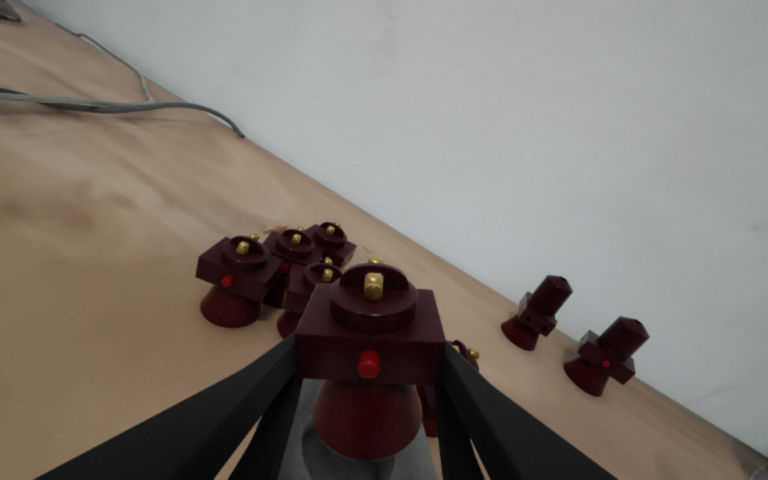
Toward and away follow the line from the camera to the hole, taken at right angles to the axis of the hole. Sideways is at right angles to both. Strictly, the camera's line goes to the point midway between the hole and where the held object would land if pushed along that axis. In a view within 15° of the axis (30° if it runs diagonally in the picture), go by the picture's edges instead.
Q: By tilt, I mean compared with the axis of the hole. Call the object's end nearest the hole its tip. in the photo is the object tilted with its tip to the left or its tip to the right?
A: right

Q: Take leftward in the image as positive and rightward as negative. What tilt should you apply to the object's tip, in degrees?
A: 20°

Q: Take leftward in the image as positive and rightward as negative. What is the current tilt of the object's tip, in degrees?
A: -20°

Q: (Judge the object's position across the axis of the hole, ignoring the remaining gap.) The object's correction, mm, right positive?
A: 1 mm

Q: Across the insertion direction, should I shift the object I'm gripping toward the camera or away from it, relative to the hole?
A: I should shift it away from the camera.

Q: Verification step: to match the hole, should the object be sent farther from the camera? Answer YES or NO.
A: YES

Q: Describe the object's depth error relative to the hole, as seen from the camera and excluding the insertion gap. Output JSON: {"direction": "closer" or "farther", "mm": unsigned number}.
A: {"direction": "closer", "mm": 6}
